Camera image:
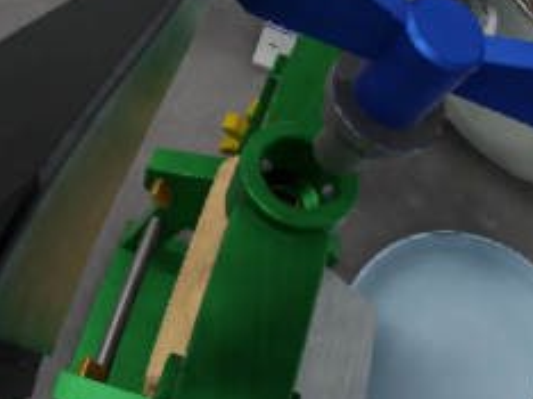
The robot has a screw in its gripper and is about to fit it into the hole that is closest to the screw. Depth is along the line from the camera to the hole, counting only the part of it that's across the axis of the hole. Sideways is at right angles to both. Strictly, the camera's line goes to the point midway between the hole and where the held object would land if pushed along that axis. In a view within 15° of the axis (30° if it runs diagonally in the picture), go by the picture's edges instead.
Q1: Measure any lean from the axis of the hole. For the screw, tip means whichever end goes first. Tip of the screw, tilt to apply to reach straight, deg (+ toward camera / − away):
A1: 11°

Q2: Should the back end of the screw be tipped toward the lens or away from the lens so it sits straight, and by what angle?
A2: Away from the lens, 11°

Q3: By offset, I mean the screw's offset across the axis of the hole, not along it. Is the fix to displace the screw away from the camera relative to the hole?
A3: No

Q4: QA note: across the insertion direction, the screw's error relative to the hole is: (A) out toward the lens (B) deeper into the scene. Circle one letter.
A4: B
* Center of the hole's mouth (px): (301, 170)
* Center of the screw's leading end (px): (335, 154)
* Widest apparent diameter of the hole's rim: 84 px
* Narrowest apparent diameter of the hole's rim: 66 px
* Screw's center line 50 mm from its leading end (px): (442, 35)
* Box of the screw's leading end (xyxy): [311, 130, 359, 178]
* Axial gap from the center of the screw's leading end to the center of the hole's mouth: 7.7 mm
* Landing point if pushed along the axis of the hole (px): (324, 171)
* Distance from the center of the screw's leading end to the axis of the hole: 5.8 mm
